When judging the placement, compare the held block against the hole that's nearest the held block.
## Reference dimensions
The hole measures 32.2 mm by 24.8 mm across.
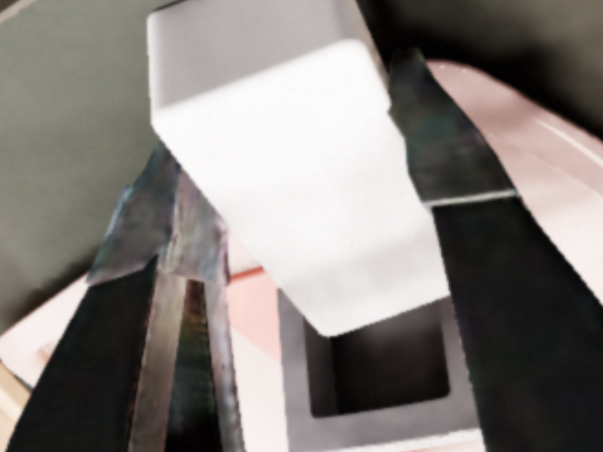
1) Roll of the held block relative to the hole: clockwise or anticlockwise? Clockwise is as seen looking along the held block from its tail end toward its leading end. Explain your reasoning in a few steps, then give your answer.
Across its leading end, its midline runs from [313, 291] to [457, 239]
Matched to the hole, that would run from [311, 276] to [460, 254]
So it's rolled about 14° anticlockwise
Answer: Anticlockwise
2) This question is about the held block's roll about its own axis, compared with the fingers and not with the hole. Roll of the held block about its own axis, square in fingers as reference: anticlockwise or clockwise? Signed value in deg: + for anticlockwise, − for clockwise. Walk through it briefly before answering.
Across its leading end, its midline runs from [313, 291] to [457, 239]
Square in the fingers, that would run from [311, 280] to [460, 250]
So it's rolled about 10° anticlockwise
Answer: 10
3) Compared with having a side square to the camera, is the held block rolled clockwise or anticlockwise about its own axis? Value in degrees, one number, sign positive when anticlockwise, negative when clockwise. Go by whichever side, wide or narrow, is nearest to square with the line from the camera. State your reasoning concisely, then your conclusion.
Across its leading end, its midline runs from [313, 291] to [457, 239]
Square to the camera, that would run from [318, 304] to [450, 227]
So it's rolled about 12° clockwise
Answer: -12
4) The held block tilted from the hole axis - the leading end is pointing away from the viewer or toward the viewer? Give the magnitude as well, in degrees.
Away, 6°
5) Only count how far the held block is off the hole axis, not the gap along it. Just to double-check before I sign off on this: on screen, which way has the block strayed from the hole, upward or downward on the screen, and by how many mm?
Upward, 17.9 mm
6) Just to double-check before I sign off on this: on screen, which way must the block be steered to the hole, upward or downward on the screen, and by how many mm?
Downward, 17.9 mm
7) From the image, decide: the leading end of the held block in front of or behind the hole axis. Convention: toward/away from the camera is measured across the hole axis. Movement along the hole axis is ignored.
In front
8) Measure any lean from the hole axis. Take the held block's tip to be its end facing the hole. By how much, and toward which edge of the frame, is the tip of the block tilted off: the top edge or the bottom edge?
18° toward the bottom edge
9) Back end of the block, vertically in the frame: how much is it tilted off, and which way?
18°, up
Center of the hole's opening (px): [372, 352]
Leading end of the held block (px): [384, 266]
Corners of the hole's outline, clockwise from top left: [302, 310], [434, 279], [451, 396], [311, 419]
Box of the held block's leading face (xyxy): [302, 194, 475, 341]
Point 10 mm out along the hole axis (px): [346, 346]
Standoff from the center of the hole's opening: 7.3 mm
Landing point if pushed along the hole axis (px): [402, 273]
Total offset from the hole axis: 17.9 mm
